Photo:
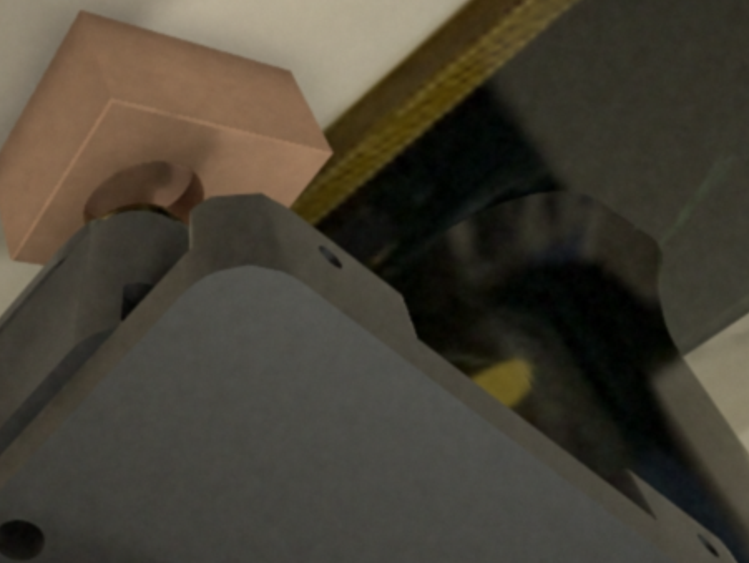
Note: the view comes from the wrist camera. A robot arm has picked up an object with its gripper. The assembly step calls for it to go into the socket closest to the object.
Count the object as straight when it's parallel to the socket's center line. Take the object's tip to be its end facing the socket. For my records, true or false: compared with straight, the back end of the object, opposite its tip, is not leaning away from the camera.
True
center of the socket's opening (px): [144, 206]

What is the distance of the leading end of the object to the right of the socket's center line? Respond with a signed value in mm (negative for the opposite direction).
-4.4

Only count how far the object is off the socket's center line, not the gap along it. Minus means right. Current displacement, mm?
4.4 mm
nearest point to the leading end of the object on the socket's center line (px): [157, 244]
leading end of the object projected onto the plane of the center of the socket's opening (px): [120, 212]
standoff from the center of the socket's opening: 9.2 mm
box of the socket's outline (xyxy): [83, 161, 204, 248]

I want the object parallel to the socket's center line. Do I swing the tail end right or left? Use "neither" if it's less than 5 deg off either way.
neither

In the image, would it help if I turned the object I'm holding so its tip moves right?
Yes
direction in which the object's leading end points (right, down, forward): [-0.28, -0.59, 0.76]
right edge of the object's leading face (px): [187, 229]
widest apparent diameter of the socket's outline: 124 px
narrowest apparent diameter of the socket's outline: 81 px
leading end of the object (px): [132, 250]
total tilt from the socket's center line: 10 deg
